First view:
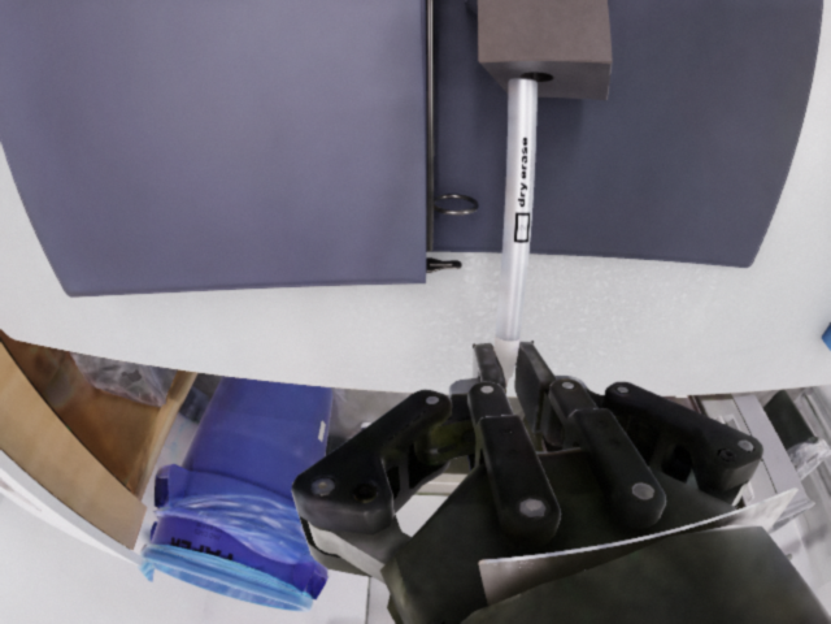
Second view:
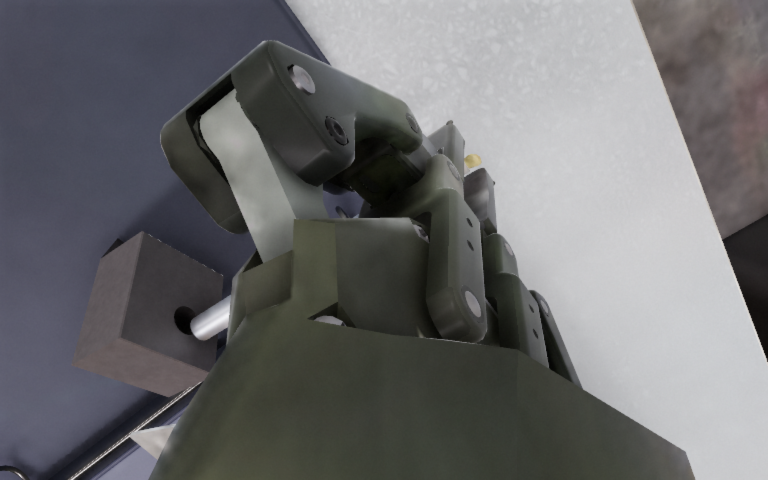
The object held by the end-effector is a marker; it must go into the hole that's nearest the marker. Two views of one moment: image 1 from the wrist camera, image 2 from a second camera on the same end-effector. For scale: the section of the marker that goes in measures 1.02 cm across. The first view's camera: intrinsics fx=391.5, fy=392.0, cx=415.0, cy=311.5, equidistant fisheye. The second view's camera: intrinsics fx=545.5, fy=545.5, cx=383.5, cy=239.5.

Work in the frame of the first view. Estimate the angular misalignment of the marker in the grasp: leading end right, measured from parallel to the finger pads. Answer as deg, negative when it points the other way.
1
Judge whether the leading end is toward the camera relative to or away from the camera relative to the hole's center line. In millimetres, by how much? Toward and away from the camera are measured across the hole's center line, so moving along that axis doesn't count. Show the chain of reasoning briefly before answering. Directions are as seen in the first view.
The first view: leading end at [522, 80], hole at [537, 77]
The second view: leading end at [199, 329], hole at [186, 320]
Let g be the gap along the axis, d the offset away from the first view's camera, and s the offset to the right in the first view
s ≈ -5.1 mm
In the first view it looks 1.4 mm out along the axis: 0.96 g + 0.29 d + 0.01 s = 1.4
In the second view it looks 5.6 mm across the axis (down is positive): -0.58 d - 0.81 s = 5.6
Solving: g = 2.3 mm, d = -2.5 mm
Answer: Toward, 2.5 mm
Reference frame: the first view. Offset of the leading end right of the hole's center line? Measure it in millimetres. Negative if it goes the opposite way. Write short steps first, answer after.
Leading end at [522, 80], hole at [537, 77]
Gap along the axis ≈ 2.2 mm
Pushed straight in, it lands at [522, 74]
Its miss has a component of 14.3 px left
Scale that way ≈ 2.79 px/mm
Offset = 14.3 / 2.79 = 5.1 mm
Answer: -5.1
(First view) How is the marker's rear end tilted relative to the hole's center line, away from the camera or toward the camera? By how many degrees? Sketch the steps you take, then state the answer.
If it were straight, the marker would be seen about 73° from end-on
It's seen about 80° from end-on
Its rear end leans 80 - 73 = 7° away from the camera, so its leading end points toward the camera
Answer: Away, 7°
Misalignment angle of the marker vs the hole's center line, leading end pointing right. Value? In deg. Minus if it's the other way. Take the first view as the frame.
1
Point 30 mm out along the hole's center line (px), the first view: [536, 156]
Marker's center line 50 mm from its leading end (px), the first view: [518, 215]
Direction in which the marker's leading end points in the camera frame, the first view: [0.00, -0.91, -0.41]
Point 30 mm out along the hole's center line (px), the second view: [240, 291]
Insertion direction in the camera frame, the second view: [-0.82, 0.43, 0.39]
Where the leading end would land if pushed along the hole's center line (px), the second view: [195, 331]
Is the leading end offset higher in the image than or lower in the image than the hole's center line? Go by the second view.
Lower
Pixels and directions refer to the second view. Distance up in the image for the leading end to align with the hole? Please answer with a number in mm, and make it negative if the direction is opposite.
5.6
